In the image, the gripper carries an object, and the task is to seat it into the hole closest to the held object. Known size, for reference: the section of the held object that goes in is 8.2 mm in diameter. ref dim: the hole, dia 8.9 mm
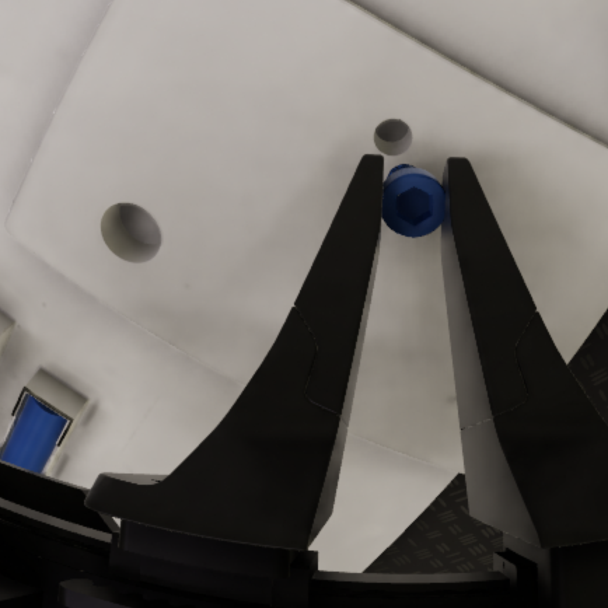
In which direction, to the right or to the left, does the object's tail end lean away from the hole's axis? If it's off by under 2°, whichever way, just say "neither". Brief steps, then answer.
Leading end at [404, 180]
20 mm back along its center line: [411, 197]
If it were straight, that would be at [409, 208]
The difference has a component of 1.9 px to the right
At about 5.02 px/mm, that's 1.9 / 5.02 = 0.4 mm
Its tail end leans asin(0.4 / 20) = 1° that way, so its leading end points to the left
=> neither

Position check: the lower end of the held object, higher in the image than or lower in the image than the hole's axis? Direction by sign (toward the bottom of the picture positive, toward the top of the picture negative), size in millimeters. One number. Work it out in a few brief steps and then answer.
Leading end at [404, 180], hole at [393, 137]
Gap along the axis ≈ 5.9 mm
Pushed straight in, it lands at [403, 173]
Its miss has a component of 36.5 px toward the bottom of the picture
Scale that way ≈ 3.99 px/mm
Offset = 36.5 / 3.99 = 9.1 mm
=> 9.1

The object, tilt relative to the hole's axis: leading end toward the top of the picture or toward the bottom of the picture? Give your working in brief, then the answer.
Leading end at [404, 180]
20 mm back along its center line: [411, 197]
If it were straight, that would be at [409, 208]
The difference has a component of 10.8 px toward the top of the picture
At about 4.6 px/mm, that's 10.8 / 4.6 = 2.3 mm
Its tail end leans asin(2.3 / 20) = 7° that way, so its leading end points toward the bottom of the picture
=> down

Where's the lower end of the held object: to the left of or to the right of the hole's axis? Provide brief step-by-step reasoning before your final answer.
Leading end at [404, 180], hole at [393, 137]
Gap along the axis ≈ 5.9 mm
Pushed straight in, it lands at [403, 173]
Its miss has a component of 9.9 px to the right
Scale that way ≈ 4.21 px/mm
Offset = 9.9 / 4.21 = 2.4 mm
=> right
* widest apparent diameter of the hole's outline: 38 px
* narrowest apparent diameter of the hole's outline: 36 px
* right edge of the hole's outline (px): [412, 137]
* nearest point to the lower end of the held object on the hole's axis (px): [393, 143]
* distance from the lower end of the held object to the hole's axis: 9.4 mm
